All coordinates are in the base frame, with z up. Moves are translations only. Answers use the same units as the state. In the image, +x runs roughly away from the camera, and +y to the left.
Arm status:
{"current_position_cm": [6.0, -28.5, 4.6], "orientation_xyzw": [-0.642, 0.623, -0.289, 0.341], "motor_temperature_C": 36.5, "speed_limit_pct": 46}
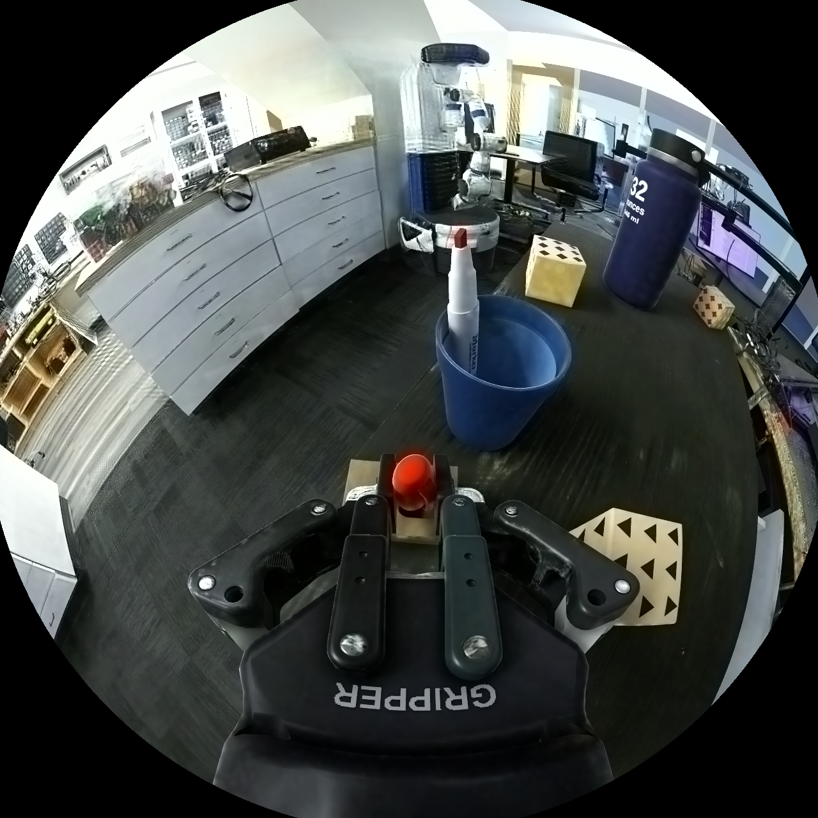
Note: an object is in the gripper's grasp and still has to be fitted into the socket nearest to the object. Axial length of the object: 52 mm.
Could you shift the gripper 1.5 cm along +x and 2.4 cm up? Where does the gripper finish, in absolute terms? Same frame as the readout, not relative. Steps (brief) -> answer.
Now at [6.0, -28.5, 4.6]
Move by [1.5, 0.0, 2.4]
x: 6.0 + 1.5 = 7.5
y: -28.5 + 0.0 = -28.5
z: 4.6 + 2.4 = 7.0
Answer: [7.5, -28.5, 7.0]
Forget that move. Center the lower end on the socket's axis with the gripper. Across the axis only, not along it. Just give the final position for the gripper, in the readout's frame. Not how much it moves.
[5.8, -28.5, 4.6]
